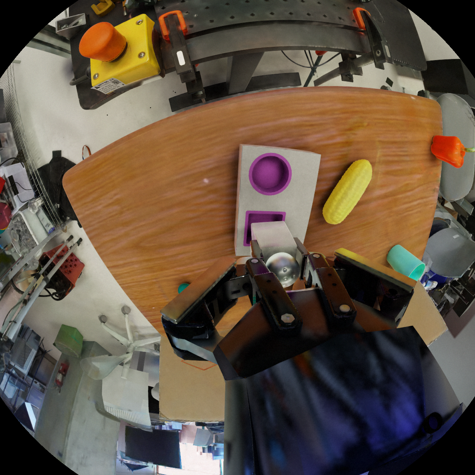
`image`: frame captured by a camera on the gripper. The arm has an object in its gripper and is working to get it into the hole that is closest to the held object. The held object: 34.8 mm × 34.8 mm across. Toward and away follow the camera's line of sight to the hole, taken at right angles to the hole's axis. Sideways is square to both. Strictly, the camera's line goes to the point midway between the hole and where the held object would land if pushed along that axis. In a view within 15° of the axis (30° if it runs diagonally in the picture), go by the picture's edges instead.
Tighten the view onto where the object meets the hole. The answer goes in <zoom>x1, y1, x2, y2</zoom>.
<zoom>220, 190, 350, 320</zoom>
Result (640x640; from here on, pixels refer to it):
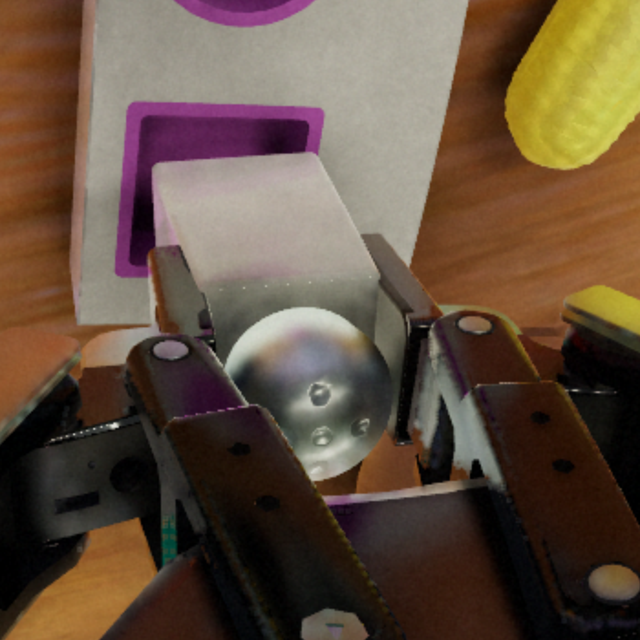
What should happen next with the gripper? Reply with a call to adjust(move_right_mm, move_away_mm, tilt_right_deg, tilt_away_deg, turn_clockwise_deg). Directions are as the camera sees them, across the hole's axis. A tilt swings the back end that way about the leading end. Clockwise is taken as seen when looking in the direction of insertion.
adjust(-0.5, -6.4, 0, 10, 7)
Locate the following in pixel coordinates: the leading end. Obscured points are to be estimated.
[236, 234]
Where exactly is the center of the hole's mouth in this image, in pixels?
[217, 194]
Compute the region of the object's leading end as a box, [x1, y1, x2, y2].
[150, 150, 317, 315]
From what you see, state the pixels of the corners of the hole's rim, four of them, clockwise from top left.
[141, 115], [310, 120], [285, 266], [128, 266]
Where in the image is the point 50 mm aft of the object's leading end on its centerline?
[283, 343]
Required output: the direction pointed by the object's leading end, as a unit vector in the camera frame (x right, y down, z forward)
[-0.01, -0.36, 0.93]
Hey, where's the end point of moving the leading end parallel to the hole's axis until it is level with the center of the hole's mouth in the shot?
[229, 217]
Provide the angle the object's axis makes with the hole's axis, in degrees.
10°
